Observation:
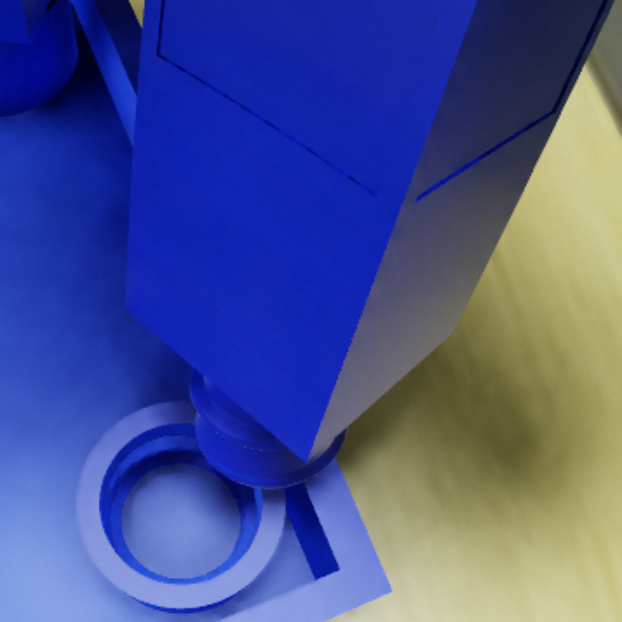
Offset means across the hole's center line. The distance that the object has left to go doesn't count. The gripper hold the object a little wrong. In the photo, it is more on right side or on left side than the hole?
Right side
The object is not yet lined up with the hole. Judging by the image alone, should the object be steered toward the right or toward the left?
Toward the left
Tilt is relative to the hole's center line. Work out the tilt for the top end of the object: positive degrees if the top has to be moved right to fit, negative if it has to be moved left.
-4.0°
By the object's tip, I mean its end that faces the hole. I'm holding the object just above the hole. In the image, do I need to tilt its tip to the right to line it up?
Yes
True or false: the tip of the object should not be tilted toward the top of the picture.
False
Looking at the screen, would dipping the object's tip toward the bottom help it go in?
No
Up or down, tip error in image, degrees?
Down 19.6°
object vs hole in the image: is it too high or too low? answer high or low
high
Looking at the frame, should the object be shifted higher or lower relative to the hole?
Lower
